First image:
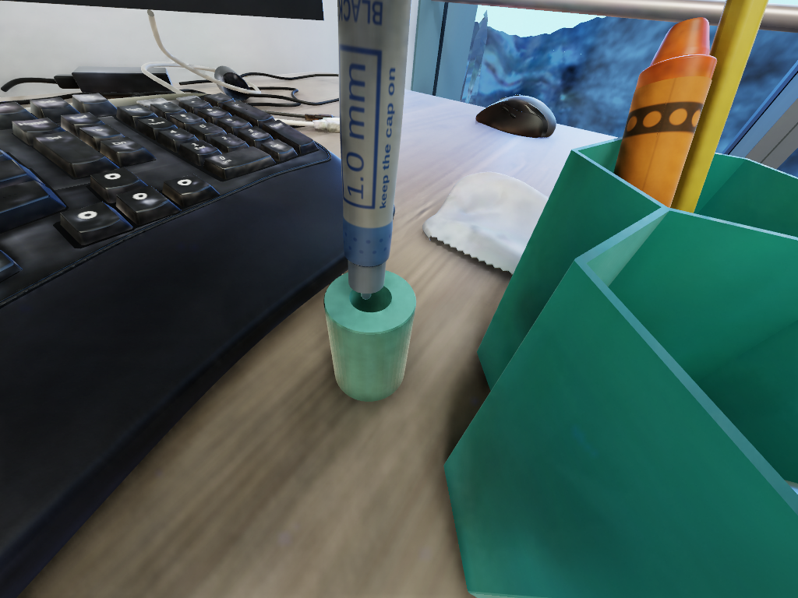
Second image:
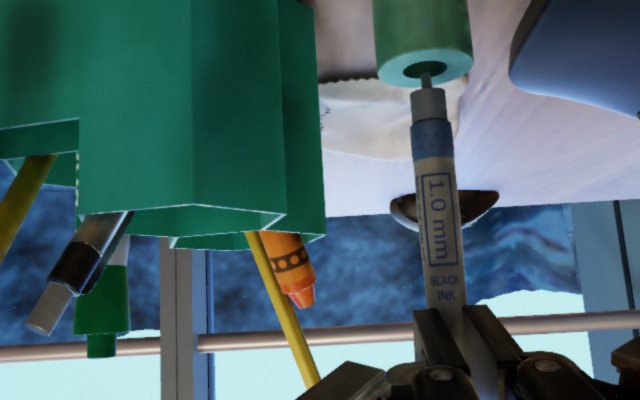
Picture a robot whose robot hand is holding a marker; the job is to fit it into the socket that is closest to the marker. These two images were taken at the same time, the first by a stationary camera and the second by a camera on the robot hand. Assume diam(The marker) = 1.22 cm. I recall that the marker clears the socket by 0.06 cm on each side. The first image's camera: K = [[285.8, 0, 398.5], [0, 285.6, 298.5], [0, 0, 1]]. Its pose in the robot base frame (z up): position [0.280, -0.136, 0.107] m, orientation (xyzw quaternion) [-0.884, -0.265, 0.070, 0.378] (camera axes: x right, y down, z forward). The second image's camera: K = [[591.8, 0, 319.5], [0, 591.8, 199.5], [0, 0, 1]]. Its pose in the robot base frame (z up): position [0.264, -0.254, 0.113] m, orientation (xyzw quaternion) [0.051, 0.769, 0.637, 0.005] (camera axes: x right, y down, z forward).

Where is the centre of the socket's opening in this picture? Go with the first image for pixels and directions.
[370, 296]
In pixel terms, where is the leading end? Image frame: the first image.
[365, 298]
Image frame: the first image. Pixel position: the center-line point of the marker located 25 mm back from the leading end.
[368, 223]
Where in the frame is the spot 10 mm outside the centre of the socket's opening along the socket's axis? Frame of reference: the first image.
[371, 272]
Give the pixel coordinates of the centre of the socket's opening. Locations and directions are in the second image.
[425, 69]
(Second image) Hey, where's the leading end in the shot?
[425, 72]
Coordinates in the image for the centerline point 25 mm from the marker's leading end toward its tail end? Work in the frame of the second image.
[432, 154]
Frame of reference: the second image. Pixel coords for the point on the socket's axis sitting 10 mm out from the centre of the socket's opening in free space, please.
[428, 101]
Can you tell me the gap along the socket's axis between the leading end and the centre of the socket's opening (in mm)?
2
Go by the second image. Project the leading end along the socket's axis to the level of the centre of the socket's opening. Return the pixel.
[424, 66]
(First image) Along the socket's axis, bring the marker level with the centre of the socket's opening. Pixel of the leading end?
[365, 302]
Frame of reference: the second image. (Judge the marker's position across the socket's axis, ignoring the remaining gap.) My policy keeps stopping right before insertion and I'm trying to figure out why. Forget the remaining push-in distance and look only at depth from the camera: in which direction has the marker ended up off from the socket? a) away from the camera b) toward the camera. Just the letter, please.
b
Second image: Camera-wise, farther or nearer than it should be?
Nearer
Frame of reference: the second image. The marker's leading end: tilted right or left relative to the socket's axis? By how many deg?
0°
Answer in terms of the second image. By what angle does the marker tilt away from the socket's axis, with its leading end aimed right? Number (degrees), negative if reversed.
0
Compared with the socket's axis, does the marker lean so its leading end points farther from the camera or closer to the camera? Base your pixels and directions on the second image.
Closer
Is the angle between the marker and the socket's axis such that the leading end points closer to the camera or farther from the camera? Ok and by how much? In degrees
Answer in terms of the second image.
3° closer
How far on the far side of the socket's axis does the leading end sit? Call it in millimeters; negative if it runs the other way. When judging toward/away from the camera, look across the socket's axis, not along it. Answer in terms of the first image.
-3
